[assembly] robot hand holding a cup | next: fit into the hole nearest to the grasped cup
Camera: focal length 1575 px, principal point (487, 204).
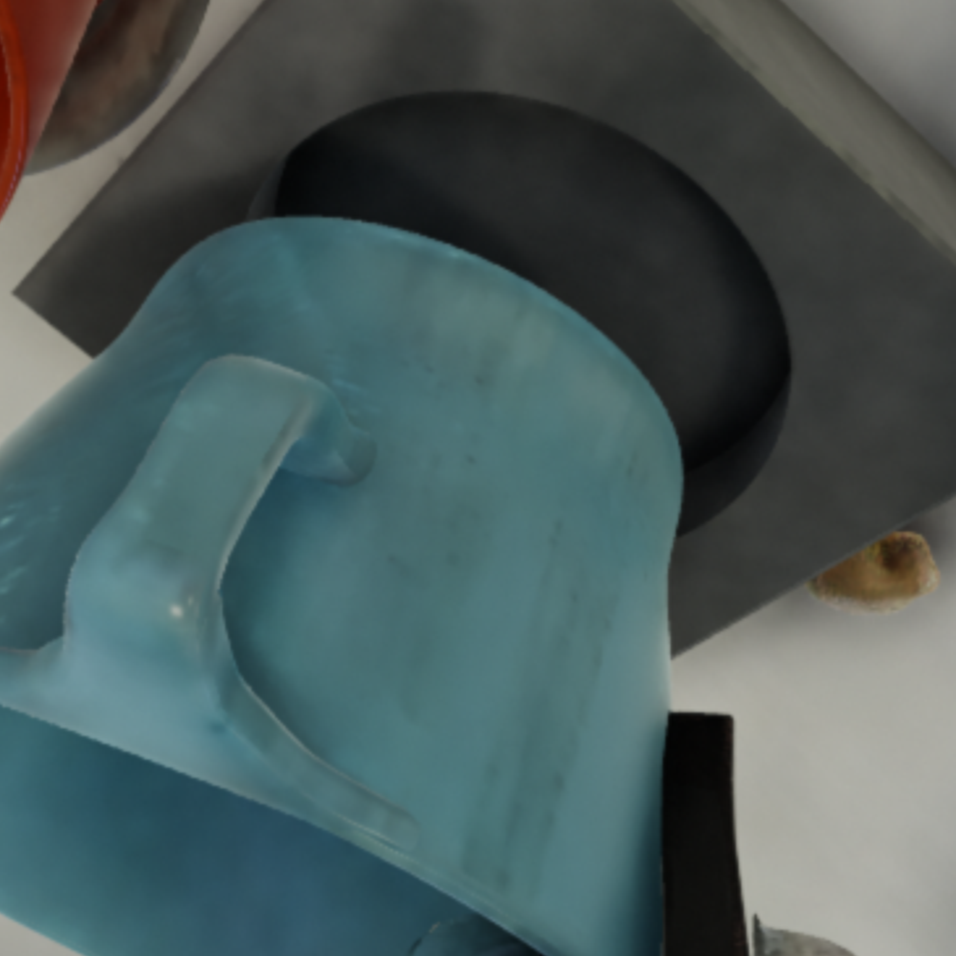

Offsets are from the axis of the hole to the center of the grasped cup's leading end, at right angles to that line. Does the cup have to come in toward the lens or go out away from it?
in
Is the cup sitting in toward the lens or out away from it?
out
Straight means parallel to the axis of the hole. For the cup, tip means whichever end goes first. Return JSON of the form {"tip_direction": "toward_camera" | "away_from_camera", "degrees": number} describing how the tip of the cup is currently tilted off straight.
{"tip_direction": "toward_camera", "degrees": 18}
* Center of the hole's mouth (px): (501, 346)
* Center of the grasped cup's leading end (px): (421, 387)
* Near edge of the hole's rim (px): (606, 123)
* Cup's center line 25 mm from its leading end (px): (346, 562)
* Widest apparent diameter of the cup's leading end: 538 px
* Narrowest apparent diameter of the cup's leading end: 270 px
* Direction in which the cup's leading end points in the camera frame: [0.32, -0.73, 0.60]
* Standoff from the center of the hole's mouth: 9.1 mm
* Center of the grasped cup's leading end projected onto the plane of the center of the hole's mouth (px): (442, 344)
